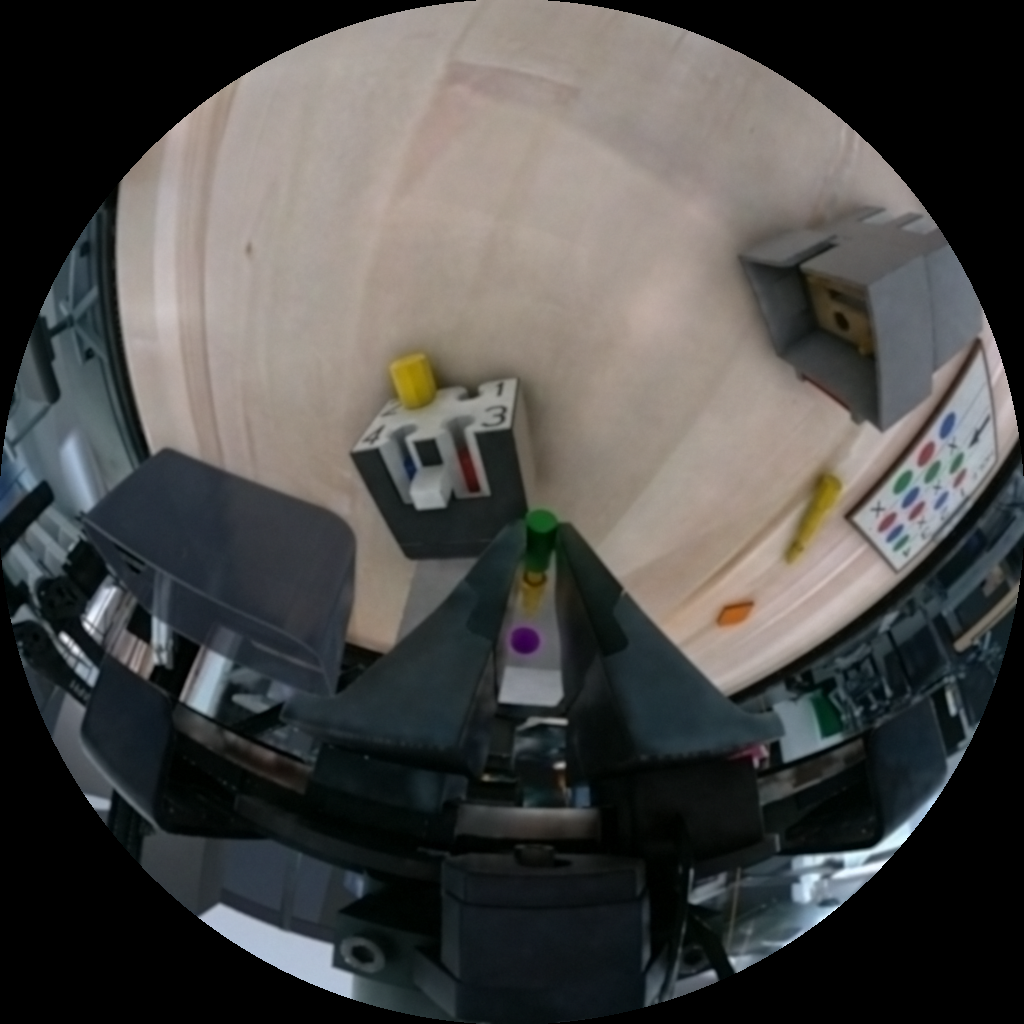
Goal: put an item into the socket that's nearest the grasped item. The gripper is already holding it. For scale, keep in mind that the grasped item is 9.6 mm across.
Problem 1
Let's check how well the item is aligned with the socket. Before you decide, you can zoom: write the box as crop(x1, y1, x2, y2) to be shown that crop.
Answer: crop(460, 570, 590, 700)
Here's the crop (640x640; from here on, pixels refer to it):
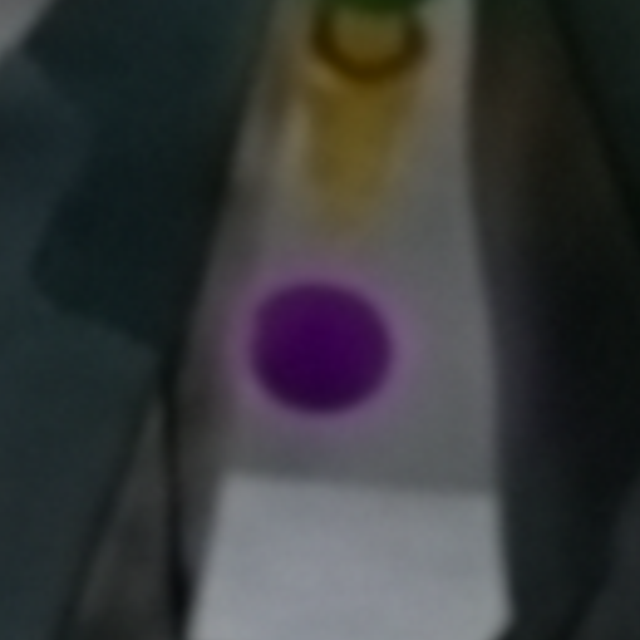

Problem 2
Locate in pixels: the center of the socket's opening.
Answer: (319, 347)

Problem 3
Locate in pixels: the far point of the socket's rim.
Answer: (335, 290)

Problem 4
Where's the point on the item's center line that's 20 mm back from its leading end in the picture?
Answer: (358, 100)

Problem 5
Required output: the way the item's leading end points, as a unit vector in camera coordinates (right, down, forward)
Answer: [-0.03, 0.73, 0.68]

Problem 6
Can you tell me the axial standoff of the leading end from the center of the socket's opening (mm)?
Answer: 18

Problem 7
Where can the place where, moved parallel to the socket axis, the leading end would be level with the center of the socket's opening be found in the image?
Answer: (314, 328)

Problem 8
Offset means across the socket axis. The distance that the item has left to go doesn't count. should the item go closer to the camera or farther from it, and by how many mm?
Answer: closer to the camera, 2 mm

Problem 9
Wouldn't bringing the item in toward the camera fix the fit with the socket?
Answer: Yes

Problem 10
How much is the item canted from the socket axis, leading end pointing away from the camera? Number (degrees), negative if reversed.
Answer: 0

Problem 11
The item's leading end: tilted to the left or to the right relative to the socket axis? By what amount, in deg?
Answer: 4° right

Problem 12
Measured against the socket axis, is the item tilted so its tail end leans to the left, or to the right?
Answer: Left

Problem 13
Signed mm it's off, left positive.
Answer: 1 mm

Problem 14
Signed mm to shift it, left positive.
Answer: -1 mm
